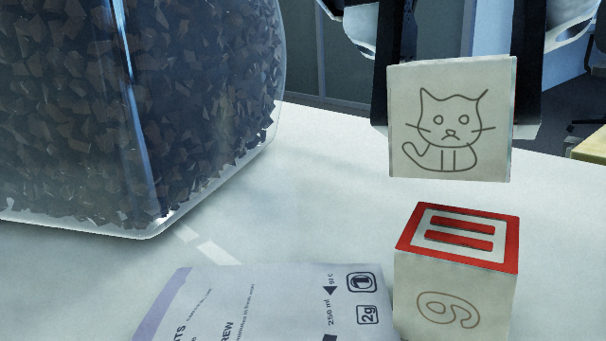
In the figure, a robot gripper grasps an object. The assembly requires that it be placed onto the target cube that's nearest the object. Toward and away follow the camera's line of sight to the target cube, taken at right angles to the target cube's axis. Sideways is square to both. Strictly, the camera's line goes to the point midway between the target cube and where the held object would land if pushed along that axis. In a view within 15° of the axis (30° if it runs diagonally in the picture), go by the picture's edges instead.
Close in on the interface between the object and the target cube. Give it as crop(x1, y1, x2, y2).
crop(276, 11, 606, 341)
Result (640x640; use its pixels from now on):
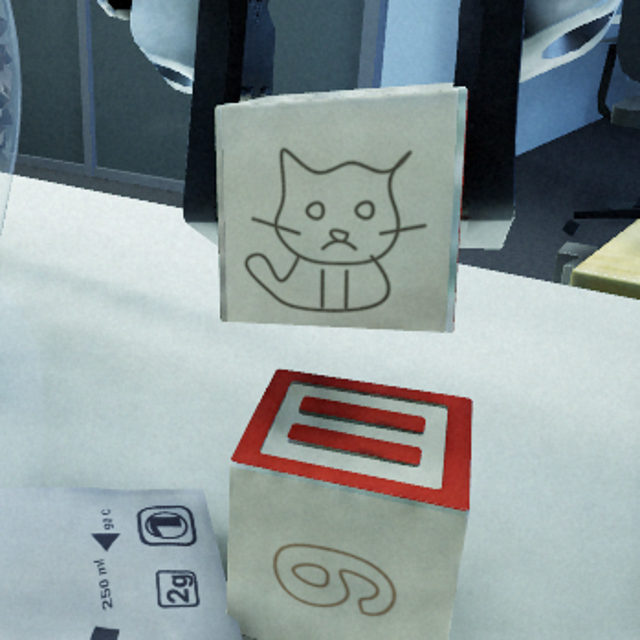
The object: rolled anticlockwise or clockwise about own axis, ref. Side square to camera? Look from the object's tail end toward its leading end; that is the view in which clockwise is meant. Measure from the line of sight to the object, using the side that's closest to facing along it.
Clockwise
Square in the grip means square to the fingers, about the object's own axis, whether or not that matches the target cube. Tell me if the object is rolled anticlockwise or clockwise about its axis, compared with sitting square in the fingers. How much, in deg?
1 deg anticlockwise
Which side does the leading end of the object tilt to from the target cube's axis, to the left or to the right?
Right
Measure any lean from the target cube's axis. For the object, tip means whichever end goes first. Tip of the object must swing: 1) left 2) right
1
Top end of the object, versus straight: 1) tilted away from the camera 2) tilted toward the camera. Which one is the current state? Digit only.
1
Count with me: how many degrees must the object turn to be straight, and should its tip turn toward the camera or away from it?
5 degrees, away from the camera.
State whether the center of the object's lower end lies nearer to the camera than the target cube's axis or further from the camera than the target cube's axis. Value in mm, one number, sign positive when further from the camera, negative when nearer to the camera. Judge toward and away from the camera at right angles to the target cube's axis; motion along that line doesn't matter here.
13.1
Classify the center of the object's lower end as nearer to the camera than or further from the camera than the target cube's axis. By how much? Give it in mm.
13.1 mm further
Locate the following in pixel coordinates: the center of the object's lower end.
(341, 298)
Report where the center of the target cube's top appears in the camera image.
(357, 425)
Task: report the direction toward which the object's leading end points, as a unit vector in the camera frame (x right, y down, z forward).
[0.08, 0.96, 0.27]
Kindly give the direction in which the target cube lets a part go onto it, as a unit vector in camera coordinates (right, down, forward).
[0.06, 0.92, 0.38]
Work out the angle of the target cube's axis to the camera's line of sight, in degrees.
60
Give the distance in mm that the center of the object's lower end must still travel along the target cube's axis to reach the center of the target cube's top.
14.0 mm
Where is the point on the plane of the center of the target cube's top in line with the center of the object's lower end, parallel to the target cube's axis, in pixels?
(334, 381)
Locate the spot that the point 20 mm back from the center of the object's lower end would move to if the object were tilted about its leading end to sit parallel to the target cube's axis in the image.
(352, 167)
